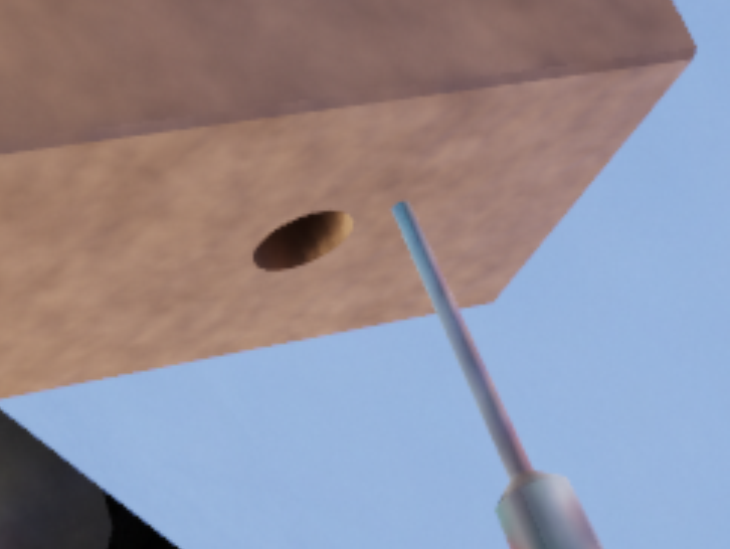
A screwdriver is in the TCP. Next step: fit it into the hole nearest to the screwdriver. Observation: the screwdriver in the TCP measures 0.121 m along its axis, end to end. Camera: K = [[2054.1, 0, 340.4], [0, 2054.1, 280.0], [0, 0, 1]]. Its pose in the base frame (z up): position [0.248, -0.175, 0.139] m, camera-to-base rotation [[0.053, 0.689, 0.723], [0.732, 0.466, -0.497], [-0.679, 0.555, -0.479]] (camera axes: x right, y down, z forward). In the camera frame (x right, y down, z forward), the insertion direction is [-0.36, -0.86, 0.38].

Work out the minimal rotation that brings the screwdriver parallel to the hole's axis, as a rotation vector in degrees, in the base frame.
[1, 0, -1]
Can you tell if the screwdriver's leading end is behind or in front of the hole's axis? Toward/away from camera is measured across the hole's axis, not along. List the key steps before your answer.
Leading end at (400, 206), hole at (302, 241)
Gap along the axis ≈ 2.1 mm
Pushed straight in, it lands at (387, 176)
Its miss has a component of 26.1 px toward the viewer
Scale that way ≈ 6.66 px/mm
Offset = 26.1 / 6.66 = 3.9 mm
Final answer: In front
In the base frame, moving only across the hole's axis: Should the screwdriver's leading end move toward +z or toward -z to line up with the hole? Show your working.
Move to the right ≈ -6.3 mm, along [-0.23, 0.50, -0.84]
Move away from the viewer ≈ 3.9 mm, along [0.91, -0.19, -0.36]
z: -6.3 × -0.84 + 3.9 × -0.36 = 3.9 mm
Final answer: +z
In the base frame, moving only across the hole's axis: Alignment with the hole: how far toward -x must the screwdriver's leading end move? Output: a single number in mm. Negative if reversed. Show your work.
Move to the right ≈ -6.3 mm, along [-0.23, 0.50, -0.84]
Move away from the viewer ≈ 3.9 mm, along [0.91, -0.19, -0.36]
x: -6.3 × -0.23 + 3.9 × 0.91 = 5.0 mm
Final answer: -5.0
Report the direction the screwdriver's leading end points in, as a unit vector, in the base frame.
[-0.33, -0.85, -0.40]
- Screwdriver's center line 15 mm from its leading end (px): (500, 427)
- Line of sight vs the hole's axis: 67°
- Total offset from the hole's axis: 7.4 mm
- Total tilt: 1°
